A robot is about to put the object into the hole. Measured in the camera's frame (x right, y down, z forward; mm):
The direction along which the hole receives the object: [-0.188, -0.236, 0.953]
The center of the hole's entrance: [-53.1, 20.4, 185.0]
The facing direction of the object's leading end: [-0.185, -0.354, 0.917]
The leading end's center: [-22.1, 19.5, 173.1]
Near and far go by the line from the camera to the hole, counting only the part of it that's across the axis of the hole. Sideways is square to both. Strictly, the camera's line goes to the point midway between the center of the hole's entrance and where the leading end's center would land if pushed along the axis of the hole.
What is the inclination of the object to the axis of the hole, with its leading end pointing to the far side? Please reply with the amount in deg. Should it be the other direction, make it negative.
-7
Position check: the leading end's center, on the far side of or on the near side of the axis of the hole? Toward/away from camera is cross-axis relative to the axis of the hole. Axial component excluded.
Near side
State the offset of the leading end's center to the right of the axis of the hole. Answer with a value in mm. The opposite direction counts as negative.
27.9
